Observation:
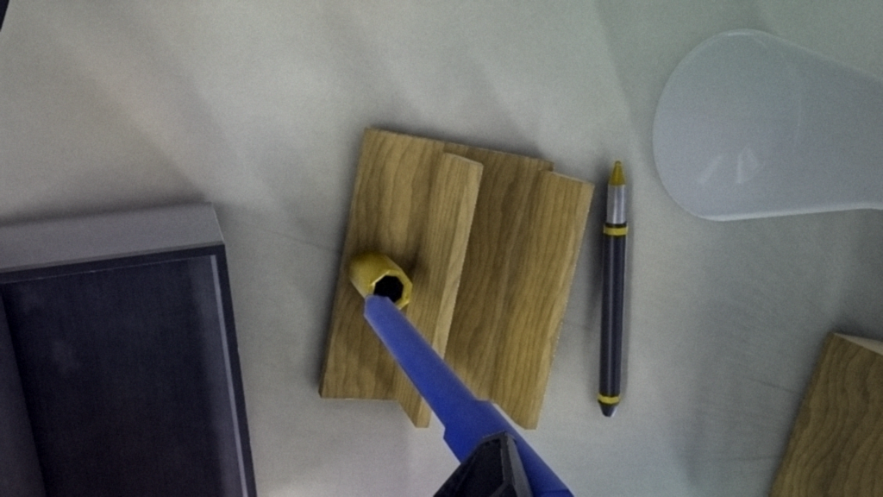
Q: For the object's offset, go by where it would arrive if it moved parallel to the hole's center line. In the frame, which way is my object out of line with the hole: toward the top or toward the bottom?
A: top

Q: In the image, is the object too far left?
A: Yes

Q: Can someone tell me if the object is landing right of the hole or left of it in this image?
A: It's landing left of it.
